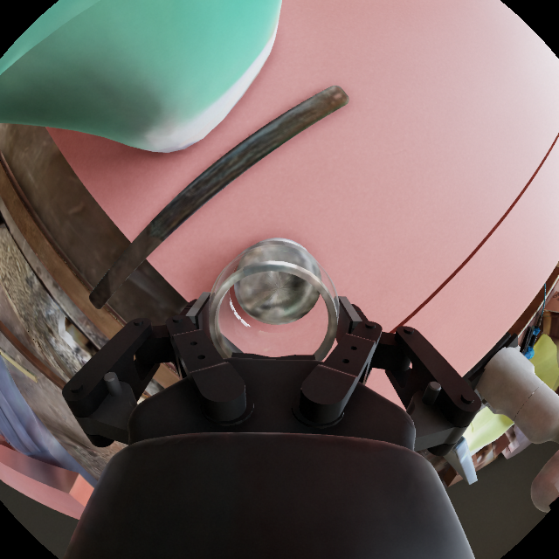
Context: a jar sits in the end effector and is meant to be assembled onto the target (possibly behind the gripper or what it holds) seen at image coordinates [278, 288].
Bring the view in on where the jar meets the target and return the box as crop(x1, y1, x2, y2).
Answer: crop(220, 200, 390, 370)
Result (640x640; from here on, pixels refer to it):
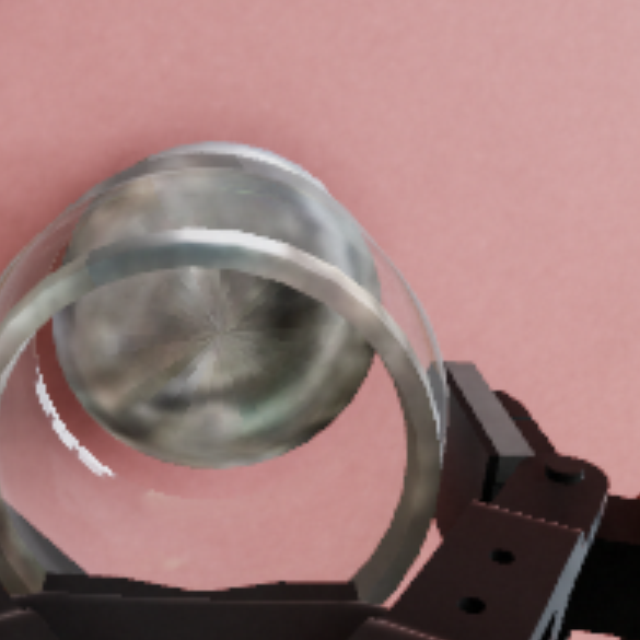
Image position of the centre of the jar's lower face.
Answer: (206, 344)
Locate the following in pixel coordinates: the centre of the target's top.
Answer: (219, 331)
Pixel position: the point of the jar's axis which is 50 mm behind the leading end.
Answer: (200, 446)
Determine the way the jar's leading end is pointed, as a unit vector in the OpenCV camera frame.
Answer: [0.00, -0.25, 0.97]
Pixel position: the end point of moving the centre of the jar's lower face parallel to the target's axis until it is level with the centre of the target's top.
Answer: (205, 332)
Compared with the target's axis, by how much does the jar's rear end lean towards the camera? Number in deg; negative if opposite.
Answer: 5
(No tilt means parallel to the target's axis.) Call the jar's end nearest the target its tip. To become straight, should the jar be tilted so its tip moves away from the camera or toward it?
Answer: It should be tilted so its tip moves toward the camera.
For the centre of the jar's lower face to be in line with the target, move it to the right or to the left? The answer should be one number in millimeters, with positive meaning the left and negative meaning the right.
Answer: -2.9
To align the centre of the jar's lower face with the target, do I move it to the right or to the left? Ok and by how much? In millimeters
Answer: Right, 2.9 mm
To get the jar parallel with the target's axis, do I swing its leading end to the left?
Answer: Yes
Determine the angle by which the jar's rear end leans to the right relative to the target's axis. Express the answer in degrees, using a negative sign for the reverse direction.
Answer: -3
